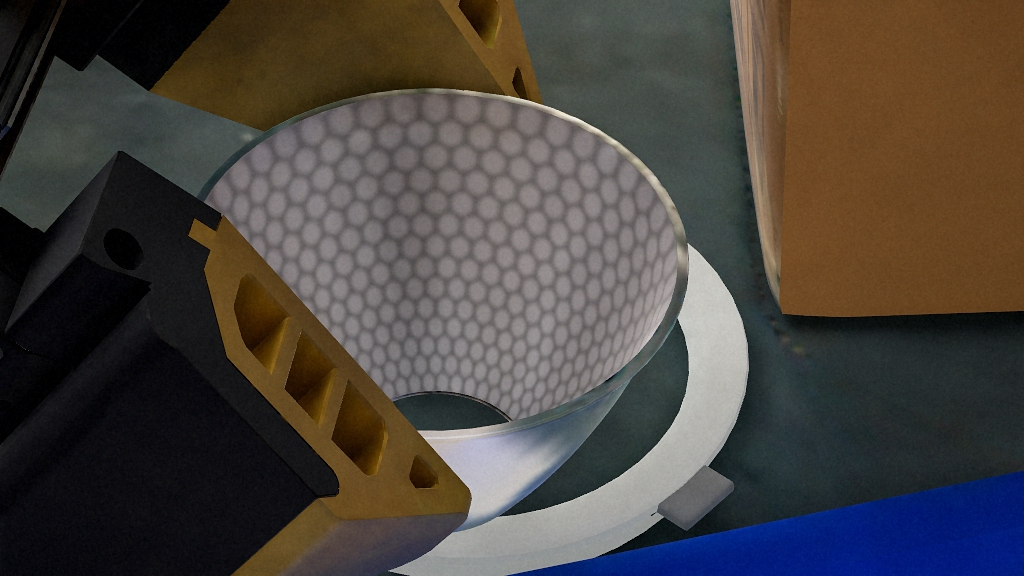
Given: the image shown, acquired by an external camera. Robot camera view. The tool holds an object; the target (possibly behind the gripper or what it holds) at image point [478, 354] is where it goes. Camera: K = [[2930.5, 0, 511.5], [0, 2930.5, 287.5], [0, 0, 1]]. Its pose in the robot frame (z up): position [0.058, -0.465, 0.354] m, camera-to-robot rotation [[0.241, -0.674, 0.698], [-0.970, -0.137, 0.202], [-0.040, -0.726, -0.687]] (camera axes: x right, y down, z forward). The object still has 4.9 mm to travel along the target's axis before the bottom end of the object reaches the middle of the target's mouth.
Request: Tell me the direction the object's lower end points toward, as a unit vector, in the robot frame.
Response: [0.00, 0.05, -1.00]
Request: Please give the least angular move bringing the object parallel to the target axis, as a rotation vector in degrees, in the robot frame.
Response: [-3, 0, 0]
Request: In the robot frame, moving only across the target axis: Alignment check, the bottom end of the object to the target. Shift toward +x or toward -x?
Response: +x
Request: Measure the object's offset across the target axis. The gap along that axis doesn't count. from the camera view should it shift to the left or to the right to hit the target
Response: to the right
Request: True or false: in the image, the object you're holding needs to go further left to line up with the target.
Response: False
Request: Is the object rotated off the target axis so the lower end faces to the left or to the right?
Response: Left
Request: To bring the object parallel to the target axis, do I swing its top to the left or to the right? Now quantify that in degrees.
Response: 3° left
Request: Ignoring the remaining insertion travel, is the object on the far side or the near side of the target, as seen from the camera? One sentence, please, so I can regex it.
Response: It is on the near side.
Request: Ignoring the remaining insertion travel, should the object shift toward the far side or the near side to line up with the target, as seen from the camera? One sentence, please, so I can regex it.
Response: It should shift toward the far side.
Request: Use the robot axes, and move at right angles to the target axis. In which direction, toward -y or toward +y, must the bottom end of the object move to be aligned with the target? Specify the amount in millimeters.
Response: 0.5 mm +y
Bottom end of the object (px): (434,459)
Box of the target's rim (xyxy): [262, 208, 697, 516]
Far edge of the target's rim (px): (466,209)
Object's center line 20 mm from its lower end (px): (434,371)
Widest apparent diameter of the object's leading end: 209 px
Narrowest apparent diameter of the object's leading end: 153 px
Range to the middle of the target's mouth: 48.8 cm
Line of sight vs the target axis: 45°
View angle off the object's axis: 43°
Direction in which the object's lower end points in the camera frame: [-0.01, 0.72, 0.69]
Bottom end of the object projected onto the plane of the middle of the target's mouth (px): (436,480)
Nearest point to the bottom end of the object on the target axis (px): (477,333)
